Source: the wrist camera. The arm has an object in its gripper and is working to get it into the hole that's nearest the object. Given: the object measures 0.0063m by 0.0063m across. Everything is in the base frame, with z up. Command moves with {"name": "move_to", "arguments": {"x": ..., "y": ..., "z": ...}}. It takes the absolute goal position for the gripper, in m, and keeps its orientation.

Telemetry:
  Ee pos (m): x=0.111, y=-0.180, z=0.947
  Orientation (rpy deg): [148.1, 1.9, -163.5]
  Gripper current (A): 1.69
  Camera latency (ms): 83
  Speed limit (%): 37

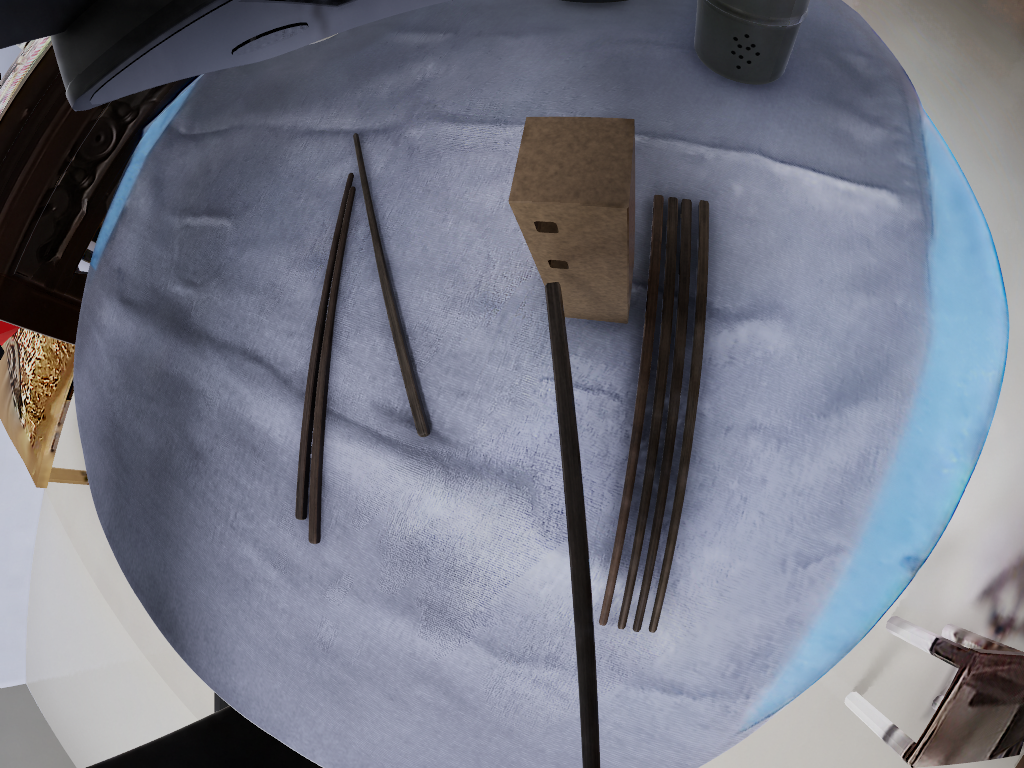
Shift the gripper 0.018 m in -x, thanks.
{"name": "move_to", "arguments": {"x": 0.093, "y": -0.180, "z": 0.947}}
